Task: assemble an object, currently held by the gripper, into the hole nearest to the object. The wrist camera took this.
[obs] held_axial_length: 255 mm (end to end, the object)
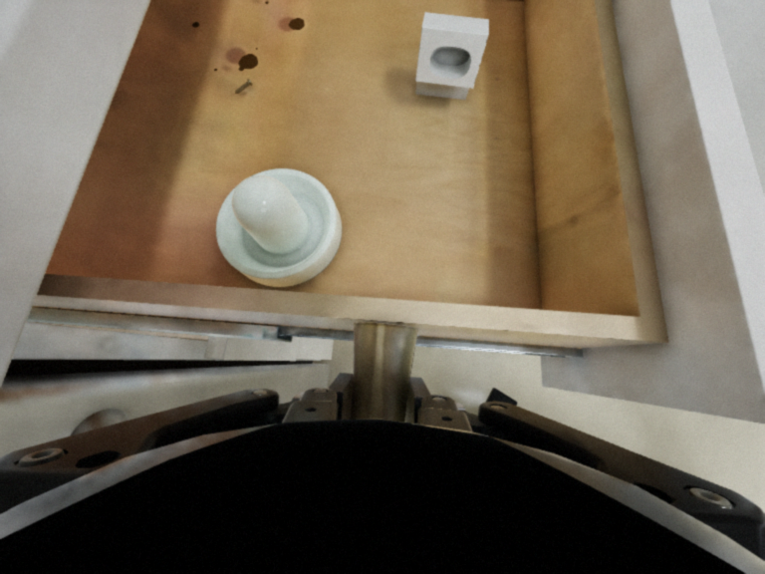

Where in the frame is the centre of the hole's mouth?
(450, 63)

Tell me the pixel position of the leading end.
(386, 325)

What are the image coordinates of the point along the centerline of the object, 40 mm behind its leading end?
(378, 409)

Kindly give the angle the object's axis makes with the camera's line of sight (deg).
83°

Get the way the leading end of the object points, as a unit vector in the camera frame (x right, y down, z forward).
[0.10, -0.96, 0.25]

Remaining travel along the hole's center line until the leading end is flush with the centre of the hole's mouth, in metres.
0.2279 m

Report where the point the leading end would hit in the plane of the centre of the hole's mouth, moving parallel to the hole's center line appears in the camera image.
(427, 80)

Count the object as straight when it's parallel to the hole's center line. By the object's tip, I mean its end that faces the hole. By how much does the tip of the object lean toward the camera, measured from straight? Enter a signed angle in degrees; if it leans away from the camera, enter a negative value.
13°

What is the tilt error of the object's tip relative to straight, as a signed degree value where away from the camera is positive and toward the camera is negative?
-13°

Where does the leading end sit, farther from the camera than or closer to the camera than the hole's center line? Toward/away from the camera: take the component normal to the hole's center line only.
farther

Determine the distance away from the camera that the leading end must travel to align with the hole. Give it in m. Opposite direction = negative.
-0.0141

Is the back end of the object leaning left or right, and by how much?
Right, 4°
